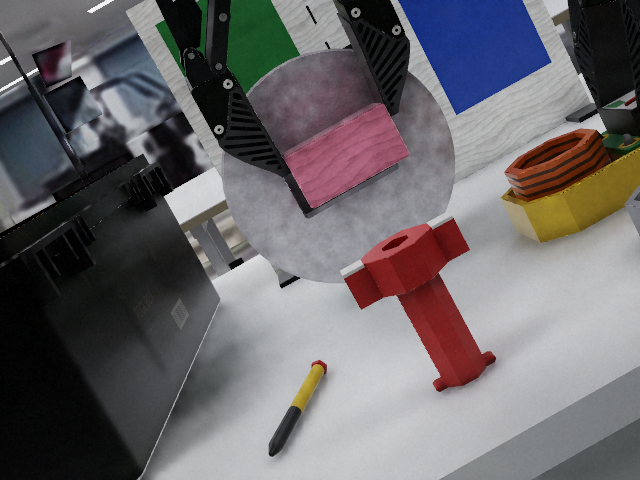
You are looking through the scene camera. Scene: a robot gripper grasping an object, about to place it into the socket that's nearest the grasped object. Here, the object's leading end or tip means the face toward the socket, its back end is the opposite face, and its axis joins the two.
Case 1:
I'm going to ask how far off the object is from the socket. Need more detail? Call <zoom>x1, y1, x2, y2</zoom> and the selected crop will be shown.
<zoom>250, 20, 470, 240</zoom>
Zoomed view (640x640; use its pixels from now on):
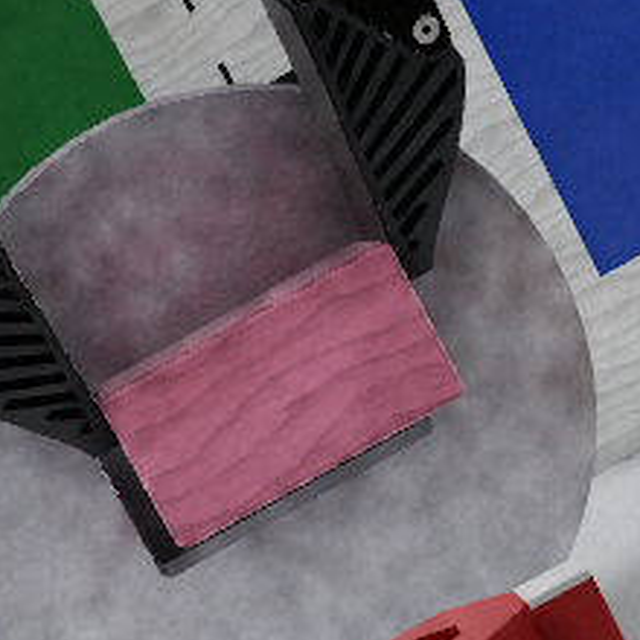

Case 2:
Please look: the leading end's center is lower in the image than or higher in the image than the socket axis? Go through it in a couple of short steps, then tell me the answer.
Leading end at x=265, y=385, socket at x=260, y=433
Gap along the axis ≈ 3.3 mm
Pushed straight in, it lands at x=263, y=384
Its miss has a component of 48.7 px up in the image
Scale that way ≈ 4.79 px/mm
Offset = 48.7 / 4.79 = 10.2 mm
So: higher

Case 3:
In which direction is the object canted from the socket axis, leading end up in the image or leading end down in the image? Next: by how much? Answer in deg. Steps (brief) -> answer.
Leading end at x=265, y=385
30 mm back along its center line: x=281, y=395
If it were straight, that would be at x=281, y=397
The difference has a component of 1.6 px up in the image
At about 5.13 px/mm, that's 1.6 / 5.13 = 0.3 mm
Its back end leans asin(0.3 / 30) = 1° that way, so its leading end points down in the image
So: down, 1 deg

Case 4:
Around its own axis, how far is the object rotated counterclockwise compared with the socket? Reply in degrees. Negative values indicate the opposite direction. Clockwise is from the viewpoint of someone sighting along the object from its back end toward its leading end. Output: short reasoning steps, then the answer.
Across its leading end, its midline runs from x=129, y=460 to x=400, y=310
Matched to the socket, that would run from x=130, y=461 to x=400, y=310
So it's rolled about 0°
So: 0

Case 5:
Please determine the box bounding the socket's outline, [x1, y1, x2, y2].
[82, 282, 436, 582]

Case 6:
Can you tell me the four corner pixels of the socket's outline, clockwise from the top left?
x=82, y=435, x=357, y=282, x=436, y=430, x=165, y=582

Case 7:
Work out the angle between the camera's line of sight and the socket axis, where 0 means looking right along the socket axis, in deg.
8 deg

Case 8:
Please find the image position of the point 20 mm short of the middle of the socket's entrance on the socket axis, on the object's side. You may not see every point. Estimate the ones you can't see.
x=271, y=442

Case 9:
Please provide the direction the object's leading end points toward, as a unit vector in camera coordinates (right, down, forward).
[-0.09, -0.16, 0.98]

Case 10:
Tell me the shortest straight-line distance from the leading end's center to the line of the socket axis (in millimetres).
10.2 mm

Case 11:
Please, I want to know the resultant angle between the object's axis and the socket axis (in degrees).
1 deg
